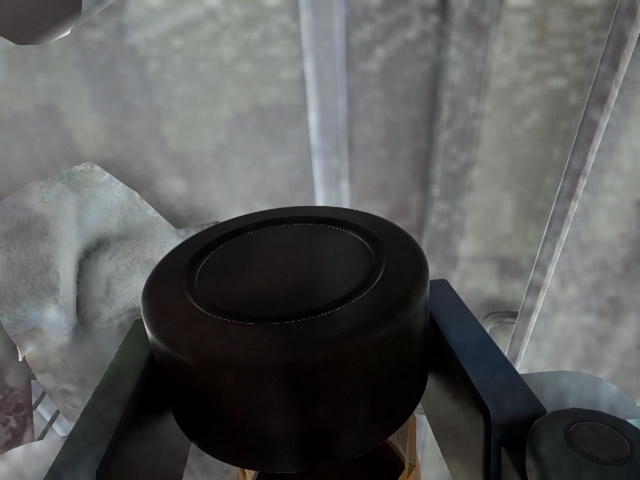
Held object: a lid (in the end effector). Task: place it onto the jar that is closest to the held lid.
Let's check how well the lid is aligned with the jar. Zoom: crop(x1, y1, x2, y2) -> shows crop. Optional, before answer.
crop(90, 120, 450, 480)
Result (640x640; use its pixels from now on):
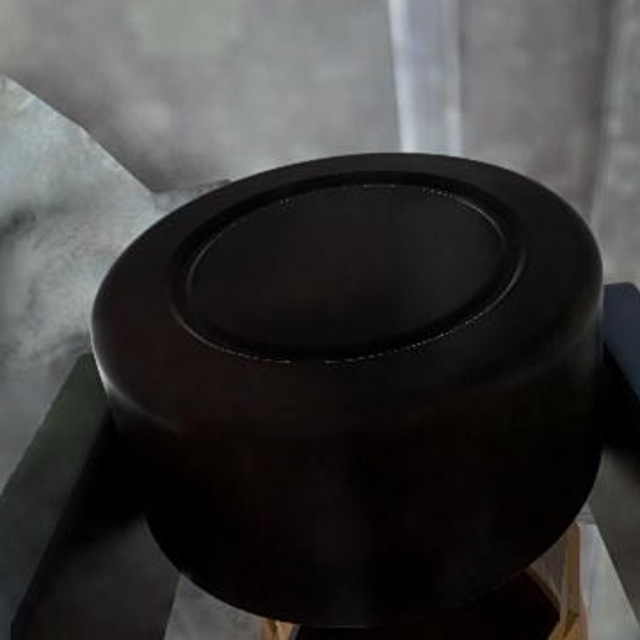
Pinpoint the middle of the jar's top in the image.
(415, 550)
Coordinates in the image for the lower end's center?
(372, 423)
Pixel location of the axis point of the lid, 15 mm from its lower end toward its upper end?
(354, 293)
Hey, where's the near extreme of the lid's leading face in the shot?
(394, 625)
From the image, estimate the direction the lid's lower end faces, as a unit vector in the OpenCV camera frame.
[0.08, 0.88, 0.46]
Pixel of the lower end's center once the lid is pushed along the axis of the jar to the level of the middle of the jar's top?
(392, 554)
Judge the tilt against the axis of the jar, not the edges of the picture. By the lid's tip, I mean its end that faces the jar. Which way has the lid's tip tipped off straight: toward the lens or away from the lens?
Toward the lens, by 12.5°.
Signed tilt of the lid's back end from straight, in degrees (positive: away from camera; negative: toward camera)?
+12.5°
